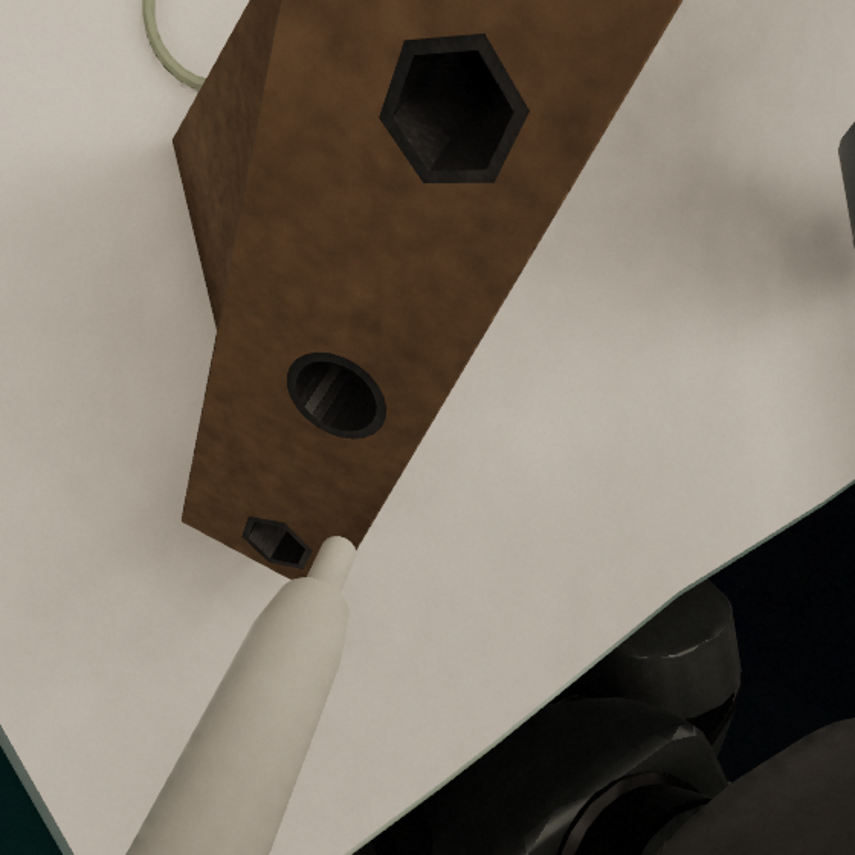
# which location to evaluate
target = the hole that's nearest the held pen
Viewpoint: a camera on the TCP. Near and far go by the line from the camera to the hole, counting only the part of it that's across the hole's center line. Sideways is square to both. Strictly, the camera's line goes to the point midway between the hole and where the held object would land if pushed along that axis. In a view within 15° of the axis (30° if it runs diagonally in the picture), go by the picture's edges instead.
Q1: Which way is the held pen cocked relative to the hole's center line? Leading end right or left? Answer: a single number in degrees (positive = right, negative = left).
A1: 0
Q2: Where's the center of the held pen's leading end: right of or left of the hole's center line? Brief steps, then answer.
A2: Leading end at (338, 551), hole at (335, 397)
Gap along the axis ≈ 25.0 mm
Pushed straight in, it lands at (398, 439)
Its miss has a component of 74.8 px right
Scale that way ≈ 6.09 px/mm
Offset = 74.8 / 6.09 = 12.3 mm
=> Right
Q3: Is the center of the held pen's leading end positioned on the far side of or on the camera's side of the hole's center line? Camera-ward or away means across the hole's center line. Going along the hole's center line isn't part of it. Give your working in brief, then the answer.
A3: Leading end at (338, 551), hole at (335, 397)
Gap along the axis ≈ 25.0 mm
Pushed straight in, it lands at (398, 439)
Its miss has a component of 4.1 px away from the camera
Scale that way ≈ 4.13 px/mm
Offset = 4.1 / 4.13 = 1.0 mm
=> Far side
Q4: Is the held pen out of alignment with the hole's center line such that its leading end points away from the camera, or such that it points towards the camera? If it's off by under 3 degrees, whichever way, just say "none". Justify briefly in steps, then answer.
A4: If it were straight, the held pen would be seen about 57° from end-on
It's seen about 37° from end-on
Its tail end leans 57 - 37 = 20° towards the camera, so its leading end points away from the camera
=> Away
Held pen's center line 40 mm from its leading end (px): (243, 757)
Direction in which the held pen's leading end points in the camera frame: [0.22, -0.53, 0.82]
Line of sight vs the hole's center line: 47 degrees
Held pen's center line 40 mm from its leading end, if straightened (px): (205, 803)
